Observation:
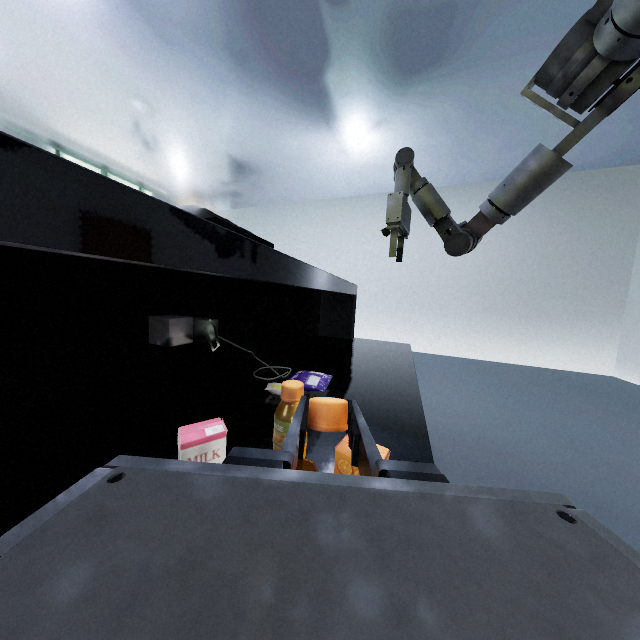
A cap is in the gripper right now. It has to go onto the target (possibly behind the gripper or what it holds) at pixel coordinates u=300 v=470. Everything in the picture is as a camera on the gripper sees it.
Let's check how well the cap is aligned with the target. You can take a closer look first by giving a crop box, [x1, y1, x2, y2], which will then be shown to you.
[240, 370, 390, 520]
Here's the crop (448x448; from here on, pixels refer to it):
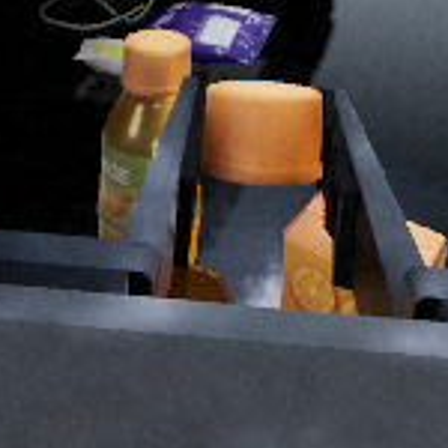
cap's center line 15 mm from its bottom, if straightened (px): [264, 111]
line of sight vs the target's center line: 50°
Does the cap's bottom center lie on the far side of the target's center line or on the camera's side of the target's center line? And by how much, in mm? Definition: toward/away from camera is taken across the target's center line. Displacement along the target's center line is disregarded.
far side, 16.7 mm
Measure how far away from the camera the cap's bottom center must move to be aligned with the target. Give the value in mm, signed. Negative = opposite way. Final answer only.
-16.7
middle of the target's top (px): [180, 300]
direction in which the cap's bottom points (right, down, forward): [-0.05, 0.98, -0.21]
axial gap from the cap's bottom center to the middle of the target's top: 23.0 mm
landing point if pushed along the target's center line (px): [255, 254]
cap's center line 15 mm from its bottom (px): [263, 105]
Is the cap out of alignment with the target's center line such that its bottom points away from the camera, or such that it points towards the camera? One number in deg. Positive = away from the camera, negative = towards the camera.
-18
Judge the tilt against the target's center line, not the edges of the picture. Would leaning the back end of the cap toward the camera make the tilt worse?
No
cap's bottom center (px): [260, 168]
